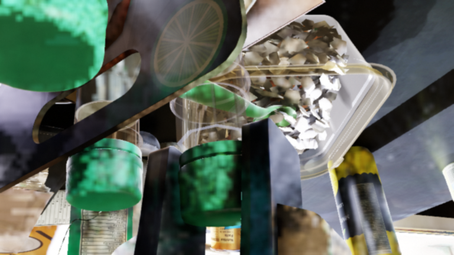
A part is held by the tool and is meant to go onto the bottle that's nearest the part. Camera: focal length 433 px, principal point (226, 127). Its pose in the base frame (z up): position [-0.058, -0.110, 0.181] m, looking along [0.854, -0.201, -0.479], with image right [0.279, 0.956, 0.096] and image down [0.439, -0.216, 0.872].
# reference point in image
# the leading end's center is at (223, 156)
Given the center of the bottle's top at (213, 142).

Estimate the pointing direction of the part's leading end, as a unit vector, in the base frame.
[-0.08, 0.04, -1.00]
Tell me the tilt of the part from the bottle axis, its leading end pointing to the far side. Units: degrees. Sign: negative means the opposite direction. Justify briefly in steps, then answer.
Leading end at (223, 156)
10 mm back along its center line: (226, 190)
If it were straight, that would be at (226, 189)
The difference has a component of 1.1 px to the far side
At about 1.29 px/mm, that's 1.1 / 1.29 = 0.9 mm
Its rear end leans asin(0.9 / 10) = 5° that way, so its leading end points to the near side
Final answer: -5
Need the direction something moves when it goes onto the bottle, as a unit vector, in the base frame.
[0.00, 0.00, -1.00]
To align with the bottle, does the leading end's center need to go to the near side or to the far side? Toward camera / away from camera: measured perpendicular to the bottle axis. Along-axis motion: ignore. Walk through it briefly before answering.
Leading end at (223, 156), bottle at (213, 142)
Gap along the axis ≈ 4.0 mm
Pushed straight on, it lands at (222, 144)
Its miss has a component of 2.7 px to the far side
Scale that way ≈ 1.57 px/mm
Offset = 2.7 / 1.57 = 1.7 mm
Final answer: Near side
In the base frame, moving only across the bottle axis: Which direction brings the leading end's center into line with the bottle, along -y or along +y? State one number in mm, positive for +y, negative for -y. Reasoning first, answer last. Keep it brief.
Move right ≈ -2.5 mm, along [0.26, 0.97, 0.00]
Move to the far side ≈ -1.7 mm, along [0.97, -0.26, 0.00]
y: -2.5 × 0.97 + -1.7 × -0.26 = -2.0 mm
Final answer: -2.0
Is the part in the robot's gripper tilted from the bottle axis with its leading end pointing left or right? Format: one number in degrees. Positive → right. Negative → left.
1
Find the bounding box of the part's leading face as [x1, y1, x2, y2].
[179, 139, 267, 170]
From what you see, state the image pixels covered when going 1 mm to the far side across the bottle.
1.6
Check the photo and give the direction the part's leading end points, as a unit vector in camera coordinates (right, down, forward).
[-0.08, -0.91, 0.40]
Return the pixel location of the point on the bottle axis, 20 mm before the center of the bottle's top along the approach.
(219, 209)
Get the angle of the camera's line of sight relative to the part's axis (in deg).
70°
